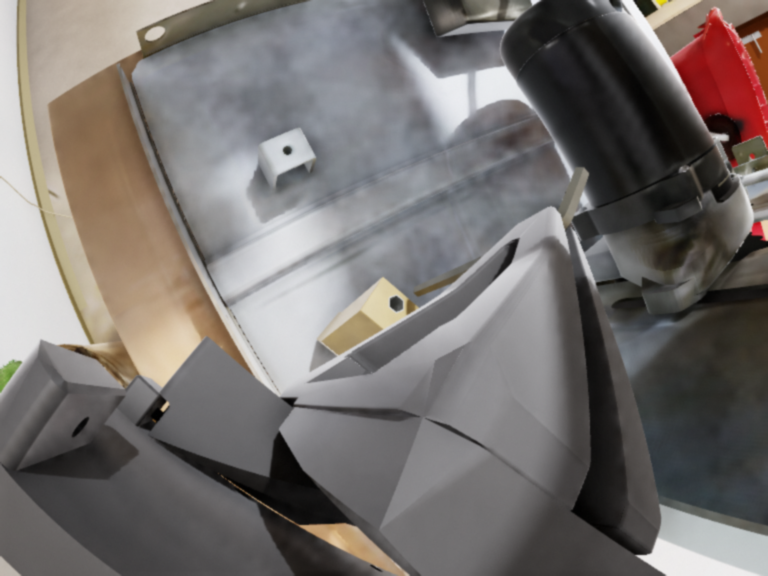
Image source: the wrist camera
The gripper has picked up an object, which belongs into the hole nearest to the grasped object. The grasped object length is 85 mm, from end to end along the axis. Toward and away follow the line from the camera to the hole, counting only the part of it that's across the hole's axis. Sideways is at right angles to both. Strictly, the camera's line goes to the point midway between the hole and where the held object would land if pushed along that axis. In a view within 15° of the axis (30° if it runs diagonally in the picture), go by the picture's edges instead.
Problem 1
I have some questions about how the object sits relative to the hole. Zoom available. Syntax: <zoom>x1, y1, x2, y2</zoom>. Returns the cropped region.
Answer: <zoom>360, 230, 460, 330</zoom>
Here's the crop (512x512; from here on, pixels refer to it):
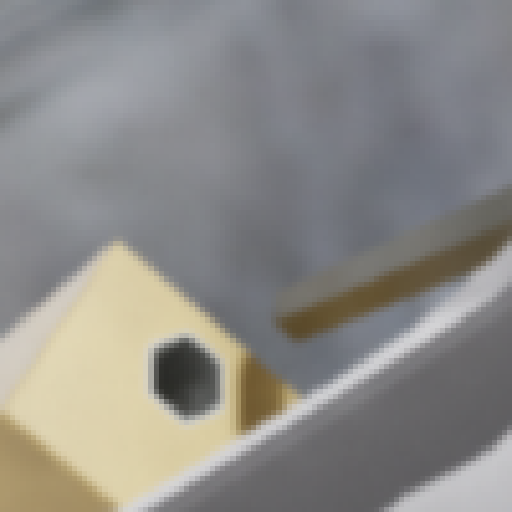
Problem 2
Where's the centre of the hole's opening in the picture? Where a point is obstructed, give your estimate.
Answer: (186, 377)
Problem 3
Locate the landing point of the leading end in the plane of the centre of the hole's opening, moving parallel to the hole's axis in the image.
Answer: (249, 346)
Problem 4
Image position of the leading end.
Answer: (298, 312)
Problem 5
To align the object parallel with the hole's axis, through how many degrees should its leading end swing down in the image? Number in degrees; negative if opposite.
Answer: 6
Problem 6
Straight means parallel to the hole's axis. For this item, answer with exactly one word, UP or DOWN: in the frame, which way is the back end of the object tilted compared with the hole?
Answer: DOWN
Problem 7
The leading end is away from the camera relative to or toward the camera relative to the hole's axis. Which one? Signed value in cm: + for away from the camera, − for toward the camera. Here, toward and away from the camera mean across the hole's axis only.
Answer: 0.82
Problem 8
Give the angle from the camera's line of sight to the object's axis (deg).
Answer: 30°
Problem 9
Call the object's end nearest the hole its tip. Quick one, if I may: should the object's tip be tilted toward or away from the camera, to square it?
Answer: Toward
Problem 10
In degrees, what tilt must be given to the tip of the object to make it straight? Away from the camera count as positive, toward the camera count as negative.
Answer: -14°
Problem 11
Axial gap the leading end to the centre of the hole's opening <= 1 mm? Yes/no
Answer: no
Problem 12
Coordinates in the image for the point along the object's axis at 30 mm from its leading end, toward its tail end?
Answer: (487, 229)
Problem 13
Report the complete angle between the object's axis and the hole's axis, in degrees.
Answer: 15°
